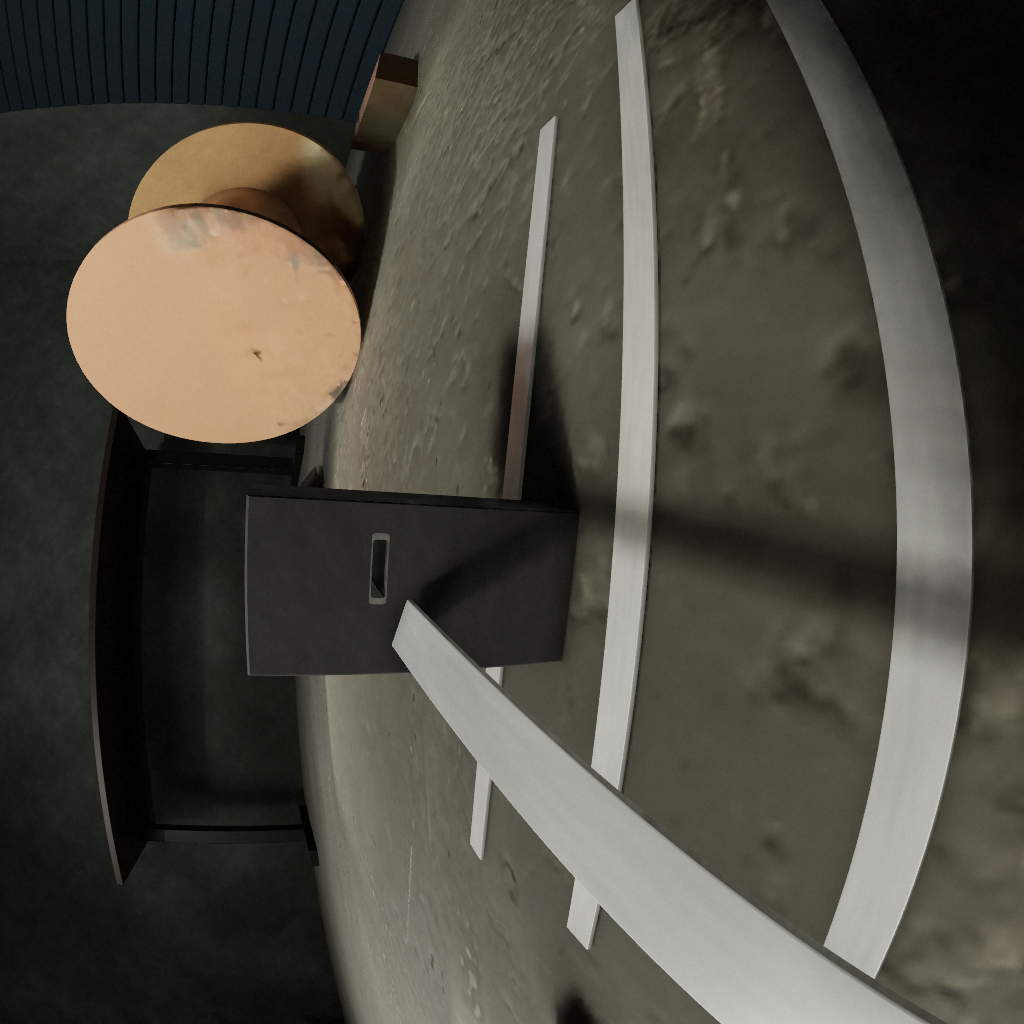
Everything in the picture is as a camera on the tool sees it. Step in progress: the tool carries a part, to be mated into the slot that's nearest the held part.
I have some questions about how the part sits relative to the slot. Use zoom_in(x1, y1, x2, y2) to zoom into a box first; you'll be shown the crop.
zoom_in(250, 470, 540, 760)
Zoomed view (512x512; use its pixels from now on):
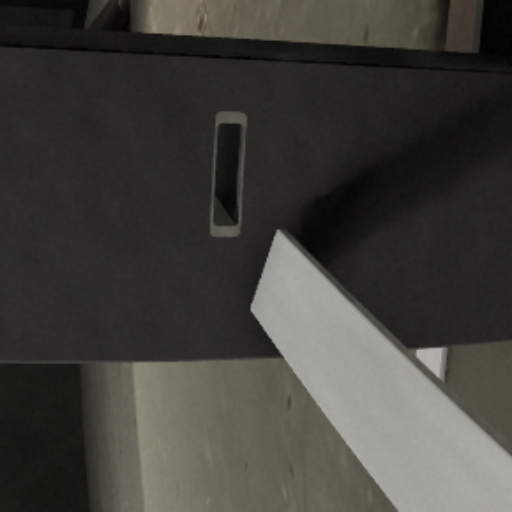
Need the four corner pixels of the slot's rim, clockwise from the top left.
(218, 122), (243, 123), (238, 226), (212, 226)
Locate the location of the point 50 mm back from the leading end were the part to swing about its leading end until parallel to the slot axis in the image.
(377, 414)
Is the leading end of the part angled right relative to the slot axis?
No
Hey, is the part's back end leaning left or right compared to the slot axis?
Right
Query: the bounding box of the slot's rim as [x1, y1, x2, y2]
[212, 122, 243, 226]
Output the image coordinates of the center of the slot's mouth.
(228, 175)
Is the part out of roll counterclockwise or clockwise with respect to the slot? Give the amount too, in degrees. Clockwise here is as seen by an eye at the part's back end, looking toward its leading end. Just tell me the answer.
Clockwise, 16.2 degrees
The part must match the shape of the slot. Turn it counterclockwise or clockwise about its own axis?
Counterclockwise
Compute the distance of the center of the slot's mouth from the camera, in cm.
14.4 cm
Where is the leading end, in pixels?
(269, 270)
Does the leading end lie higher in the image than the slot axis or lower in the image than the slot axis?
Lower
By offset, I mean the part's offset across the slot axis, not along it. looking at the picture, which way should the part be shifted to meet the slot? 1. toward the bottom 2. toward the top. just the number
2
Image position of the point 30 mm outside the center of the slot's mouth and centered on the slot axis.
(273, 230)
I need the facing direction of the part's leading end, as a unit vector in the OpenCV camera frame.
[-0.45, -0.13, 0.88]
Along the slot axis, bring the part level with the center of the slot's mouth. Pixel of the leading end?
(265, 266)
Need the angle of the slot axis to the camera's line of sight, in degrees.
17.0 degrees
